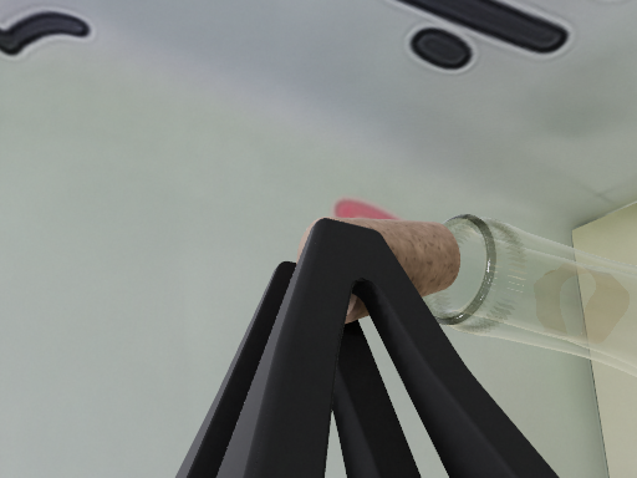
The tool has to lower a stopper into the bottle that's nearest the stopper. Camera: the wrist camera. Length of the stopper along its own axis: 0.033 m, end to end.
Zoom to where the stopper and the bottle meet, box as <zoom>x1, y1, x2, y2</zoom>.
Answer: <zoom>360, 180, 550, 370</zoom>
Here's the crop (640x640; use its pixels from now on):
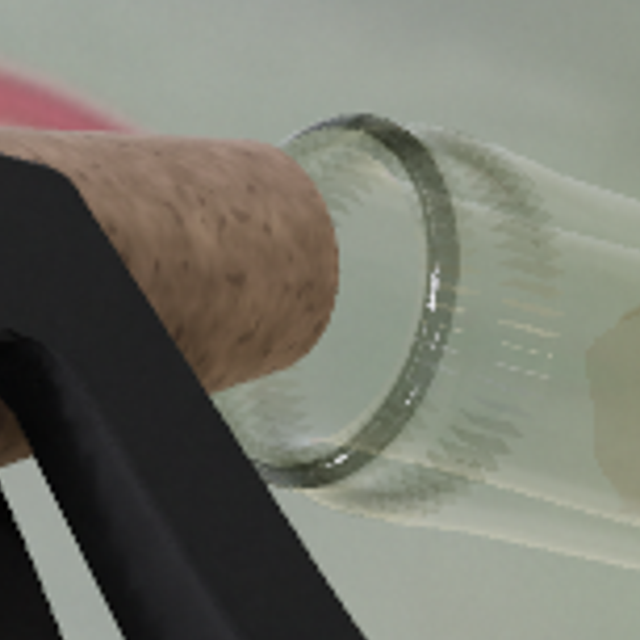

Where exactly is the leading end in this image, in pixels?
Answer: x=255, y=255

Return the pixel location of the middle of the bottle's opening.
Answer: x=304, y=294

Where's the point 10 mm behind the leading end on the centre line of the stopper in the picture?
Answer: x=155, y=269

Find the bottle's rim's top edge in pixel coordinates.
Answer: x=344, y=146

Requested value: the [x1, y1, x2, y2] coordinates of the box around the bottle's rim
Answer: [210, 146, 411, 444]

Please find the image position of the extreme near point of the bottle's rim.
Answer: x=406, y=322

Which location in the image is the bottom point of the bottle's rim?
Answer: x=265, y=442

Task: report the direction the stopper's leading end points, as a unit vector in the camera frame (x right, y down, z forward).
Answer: [0.80, -0.08, 0.60]

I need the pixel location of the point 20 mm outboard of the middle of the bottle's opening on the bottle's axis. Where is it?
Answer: x=79, y=234

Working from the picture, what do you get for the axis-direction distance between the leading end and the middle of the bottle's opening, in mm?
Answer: 5.1 mm

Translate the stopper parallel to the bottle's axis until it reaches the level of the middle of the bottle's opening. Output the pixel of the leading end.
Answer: x=309, y=270

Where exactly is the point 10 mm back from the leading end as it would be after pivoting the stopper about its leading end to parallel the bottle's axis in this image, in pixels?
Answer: x=142, y=224

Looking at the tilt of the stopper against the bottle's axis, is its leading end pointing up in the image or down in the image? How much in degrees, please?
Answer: Up, 16°

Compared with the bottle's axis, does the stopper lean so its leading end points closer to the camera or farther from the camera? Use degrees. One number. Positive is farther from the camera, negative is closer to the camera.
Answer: 12

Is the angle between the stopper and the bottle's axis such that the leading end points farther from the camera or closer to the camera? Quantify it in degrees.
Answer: Farther, 12°
